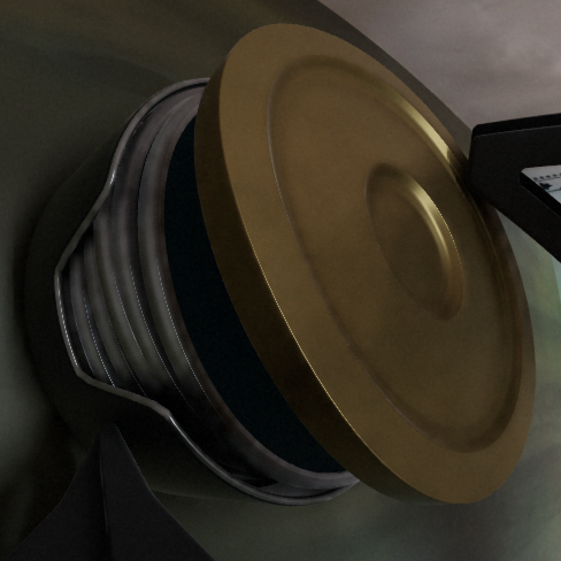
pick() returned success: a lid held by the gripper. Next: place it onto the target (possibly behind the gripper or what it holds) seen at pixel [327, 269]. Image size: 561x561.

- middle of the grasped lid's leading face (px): (399, 248)
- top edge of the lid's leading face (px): (287, 50)
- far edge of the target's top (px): (408, 242)
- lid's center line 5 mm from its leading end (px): (416, 239)
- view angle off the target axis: 56°
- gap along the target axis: 21.8 mm
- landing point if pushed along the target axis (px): (326, 273)

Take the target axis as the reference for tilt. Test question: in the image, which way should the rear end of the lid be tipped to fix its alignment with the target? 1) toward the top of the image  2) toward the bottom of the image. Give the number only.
2

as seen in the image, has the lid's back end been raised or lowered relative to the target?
it's been raised.

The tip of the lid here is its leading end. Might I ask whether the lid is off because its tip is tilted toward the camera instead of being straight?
No

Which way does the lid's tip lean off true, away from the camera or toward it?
Away
